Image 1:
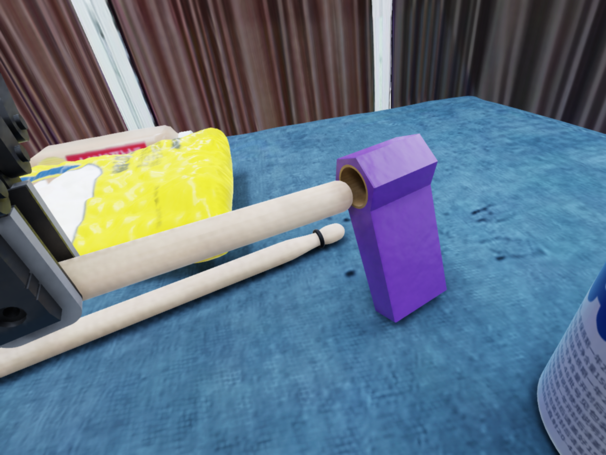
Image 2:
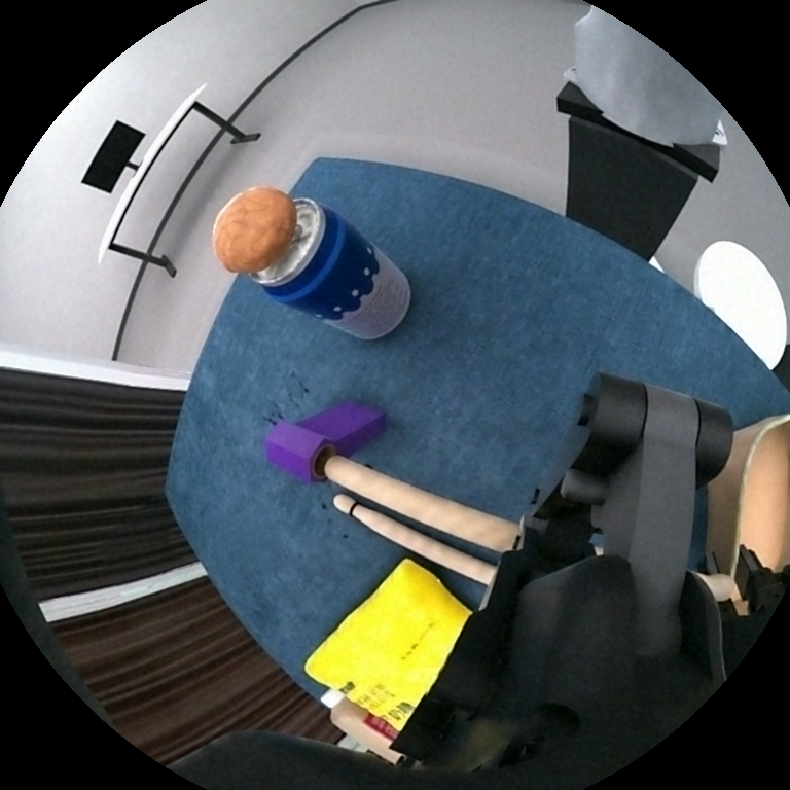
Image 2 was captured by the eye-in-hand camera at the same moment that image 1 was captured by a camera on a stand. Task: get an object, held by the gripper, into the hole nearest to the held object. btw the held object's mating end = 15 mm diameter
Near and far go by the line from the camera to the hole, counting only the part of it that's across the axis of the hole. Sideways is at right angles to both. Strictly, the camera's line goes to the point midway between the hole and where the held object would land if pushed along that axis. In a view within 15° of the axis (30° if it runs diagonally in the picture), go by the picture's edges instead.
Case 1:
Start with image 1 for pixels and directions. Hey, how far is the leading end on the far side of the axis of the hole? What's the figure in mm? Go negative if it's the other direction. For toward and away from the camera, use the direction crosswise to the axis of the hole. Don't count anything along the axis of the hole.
+3.7
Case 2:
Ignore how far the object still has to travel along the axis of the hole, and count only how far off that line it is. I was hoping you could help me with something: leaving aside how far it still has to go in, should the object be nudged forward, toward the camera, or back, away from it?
forward
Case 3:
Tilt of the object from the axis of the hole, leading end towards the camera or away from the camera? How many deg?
away, 3 degrees
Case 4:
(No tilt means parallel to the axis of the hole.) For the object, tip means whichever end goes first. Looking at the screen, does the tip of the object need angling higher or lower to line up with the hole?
Higher
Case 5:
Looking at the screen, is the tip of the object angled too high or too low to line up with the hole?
Too low
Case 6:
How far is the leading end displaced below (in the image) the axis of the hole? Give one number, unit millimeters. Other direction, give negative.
+1.9
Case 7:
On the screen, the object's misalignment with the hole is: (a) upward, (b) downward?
(b) downward
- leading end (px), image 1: (347, 193)
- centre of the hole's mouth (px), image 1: (352, 187)
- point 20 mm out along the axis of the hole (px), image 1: (316, 202)
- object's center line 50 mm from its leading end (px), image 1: (247, 225)
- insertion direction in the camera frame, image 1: [0.86, -0.38, 0.35]
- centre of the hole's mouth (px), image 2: (324, 461)
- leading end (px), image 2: (330, 465)
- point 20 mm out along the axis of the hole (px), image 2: (352, 473)
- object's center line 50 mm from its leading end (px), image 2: (401, 497)
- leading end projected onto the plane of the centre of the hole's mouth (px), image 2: (327, 464)
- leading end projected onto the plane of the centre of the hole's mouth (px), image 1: (350, 192)
